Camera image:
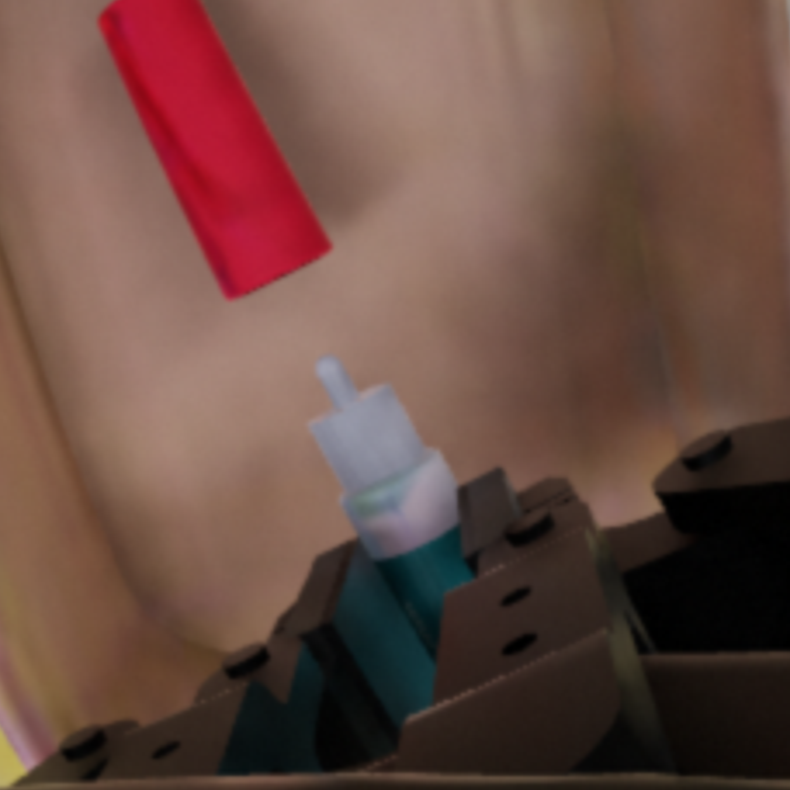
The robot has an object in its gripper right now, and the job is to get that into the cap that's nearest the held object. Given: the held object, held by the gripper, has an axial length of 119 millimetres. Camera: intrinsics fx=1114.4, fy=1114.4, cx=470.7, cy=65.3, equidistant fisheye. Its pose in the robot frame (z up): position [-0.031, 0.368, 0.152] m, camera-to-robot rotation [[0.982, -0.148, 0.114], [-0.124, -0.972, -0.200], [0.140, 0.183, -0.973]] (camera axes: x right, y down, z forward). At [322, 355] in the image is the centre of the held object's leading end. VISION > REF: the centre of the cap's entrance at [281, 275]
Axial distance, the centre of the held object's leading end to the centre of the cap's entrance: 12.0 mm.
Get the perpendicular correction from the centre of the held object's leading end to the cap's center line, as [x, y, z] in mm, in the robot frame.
[0.1, 0.2, 0.3]
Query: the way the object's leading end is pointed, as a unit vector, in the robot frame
[-0.32, 0.88, -0.35]
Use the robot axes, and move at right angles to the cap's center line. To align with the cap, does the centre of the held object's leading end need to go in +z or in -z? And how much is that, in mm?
Hard to tell from this view: probably between 2.0 mm -z and 8.0 mm +z. I'd look again from closer, or from another side.
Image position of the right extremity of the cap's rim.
[326, 252]
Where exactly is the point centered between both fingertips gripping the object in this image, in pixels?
[446, 588]
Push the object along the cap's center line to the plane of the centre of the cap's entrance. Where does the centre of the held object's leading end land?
[280, 276]
